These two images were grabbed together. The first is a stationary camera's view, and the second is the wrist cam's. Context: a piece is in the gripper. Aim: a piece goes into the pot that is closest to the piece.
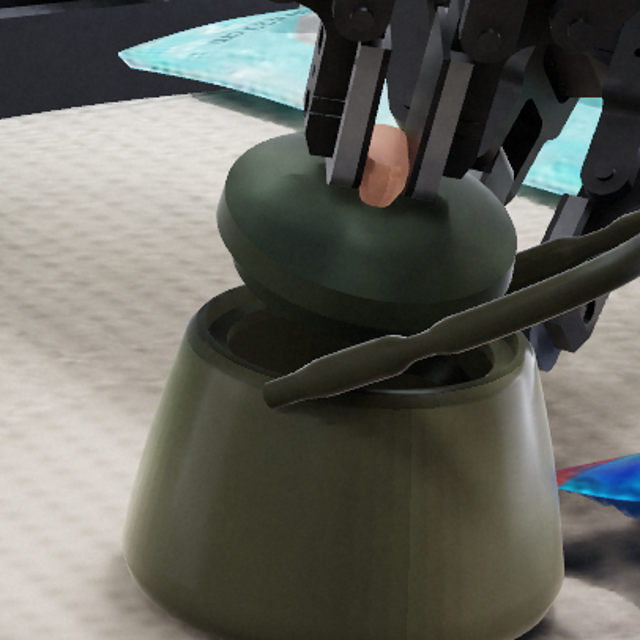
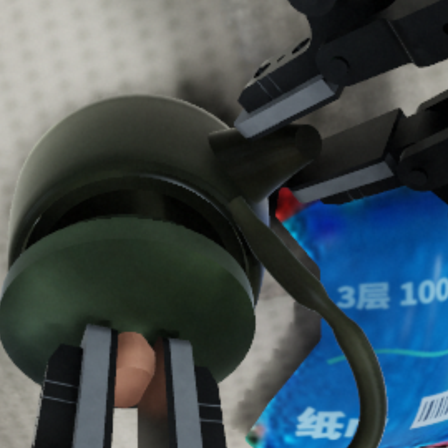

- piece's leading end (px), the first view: (357, 270)
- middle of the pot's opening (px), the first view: (362, 331)
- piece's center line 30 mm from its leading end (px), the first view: (386, 157)
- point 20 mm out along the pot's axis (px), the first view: (369, 246)
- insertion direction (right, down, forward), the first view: [-0.08, 0.93, 0.37]
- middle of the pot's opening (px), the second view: (132, 288)
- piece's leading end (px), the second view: (126, 296)
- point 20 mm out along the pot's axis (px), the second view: (128, 323)
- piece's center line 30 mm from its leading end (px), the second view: (125, 386)
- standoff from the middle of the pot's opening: 12.9 mm
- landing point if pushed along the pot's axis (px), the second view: (129, 275)
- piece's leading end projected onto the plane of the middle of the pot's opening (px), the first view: (352, 324)
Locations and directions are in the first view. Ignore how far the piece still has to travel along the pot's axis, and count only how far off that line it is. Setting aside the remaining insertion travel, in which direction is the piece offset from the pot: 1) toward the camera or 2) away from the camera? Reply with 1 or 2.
2
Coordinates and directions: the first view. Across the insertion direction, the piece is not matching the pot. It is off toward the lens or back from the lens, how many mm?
Back from the lens, 3.6 mm.
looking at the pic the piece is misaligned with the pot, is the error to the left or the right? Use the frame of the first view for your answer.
to the left
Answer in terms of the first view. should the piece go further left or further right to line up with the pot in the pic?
further right
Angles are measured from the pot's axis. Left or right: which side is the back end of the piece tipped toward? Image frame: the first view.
Right
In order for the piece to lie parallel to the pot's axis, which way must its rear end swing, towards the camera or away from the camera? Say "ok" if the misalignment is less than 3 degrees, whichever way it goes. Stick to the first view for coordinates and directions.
away
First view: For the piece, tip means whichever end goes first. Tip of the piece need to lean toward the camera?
Yes
